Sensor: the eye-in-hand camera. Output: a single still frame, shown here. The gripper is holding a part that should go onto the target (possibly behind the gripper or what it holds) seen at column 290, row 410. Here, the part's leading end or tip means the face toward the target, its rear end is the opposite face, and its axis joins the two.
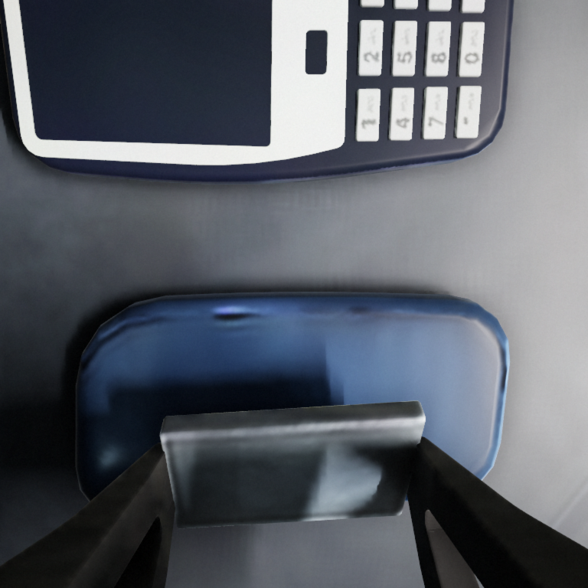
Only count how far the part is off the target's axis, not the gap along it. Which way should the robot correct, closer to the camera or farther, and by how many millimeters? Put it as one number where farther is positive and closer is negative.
-3 mm
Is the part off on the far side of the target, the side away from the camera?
Yes
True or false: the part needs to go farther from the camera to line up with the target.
False
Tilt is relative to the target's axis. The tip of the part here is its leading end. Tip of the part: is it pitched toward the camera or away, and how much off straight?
Toward, 22°
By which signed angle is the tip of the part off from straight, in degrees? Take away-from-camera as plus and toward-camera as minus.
-22°
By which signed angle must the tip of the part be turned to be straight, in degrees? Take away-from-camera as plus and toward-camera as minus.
+22°
